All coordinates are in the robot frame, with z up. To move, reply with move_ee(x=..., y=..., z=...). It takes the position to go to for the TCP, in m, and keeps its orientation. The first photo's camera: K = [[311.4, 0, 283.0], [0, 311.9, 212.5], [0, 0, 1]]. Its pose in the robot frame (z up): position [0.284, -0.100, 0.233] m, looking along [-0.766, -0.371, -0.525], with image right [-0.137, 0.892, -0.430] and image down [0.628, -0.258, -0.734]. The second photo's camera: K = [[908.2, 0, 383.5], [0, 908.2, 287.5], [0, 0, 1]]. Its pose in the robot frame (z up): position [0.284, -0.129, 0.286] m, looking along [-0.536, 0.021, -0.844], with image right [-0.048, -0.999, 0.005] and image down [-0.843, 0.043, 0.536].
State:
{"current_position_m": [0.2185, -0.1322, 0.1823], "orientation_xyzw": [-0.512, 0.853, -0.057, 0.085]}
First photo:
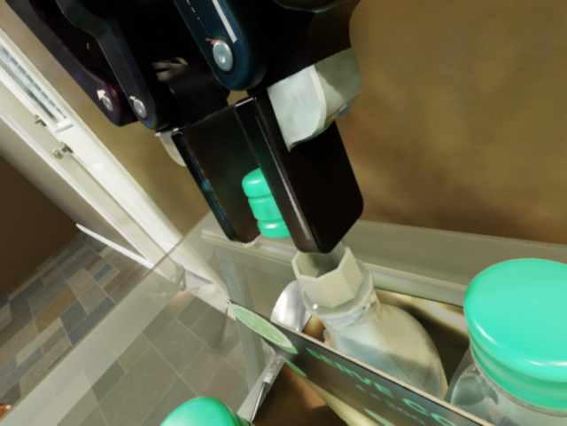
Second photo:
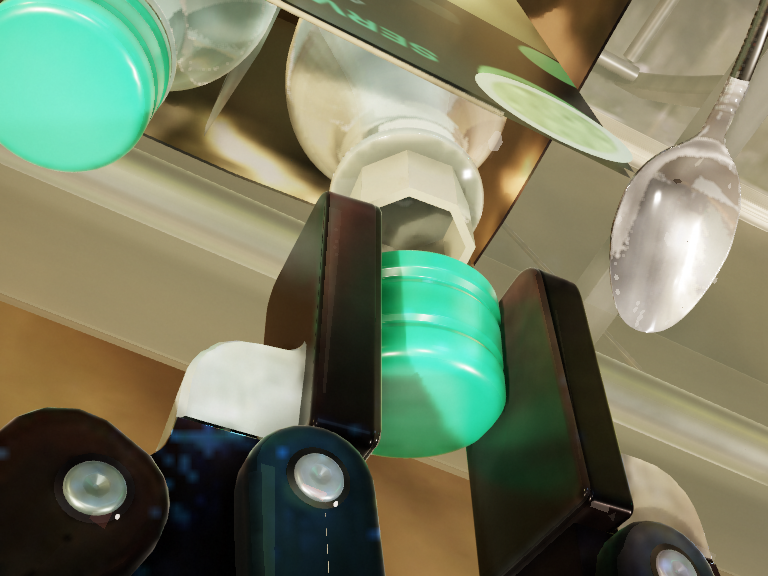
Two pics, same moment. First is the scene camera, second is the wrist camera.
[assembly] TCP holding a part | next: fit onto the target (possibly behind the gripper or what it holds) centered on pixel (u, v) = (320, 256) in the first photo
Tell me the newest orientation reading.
[-0.512, 0.853, -0.057, 0.085]
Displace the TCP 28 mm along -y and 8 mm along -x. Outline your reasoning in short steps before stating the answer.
Now at [0.2185, -0.1322, 0.1823]
Move by [-0.0080, -0.0280, 0.0000]
x: 0.2185 - 0.0080 = 0.2105
y: -0.1322 - 0.0280 = -0.1602
z: 0.1823 + 0.0000 = 0.1823
Answer: move_ee(x=0.2105, y=-0.1602, z=0.1823)
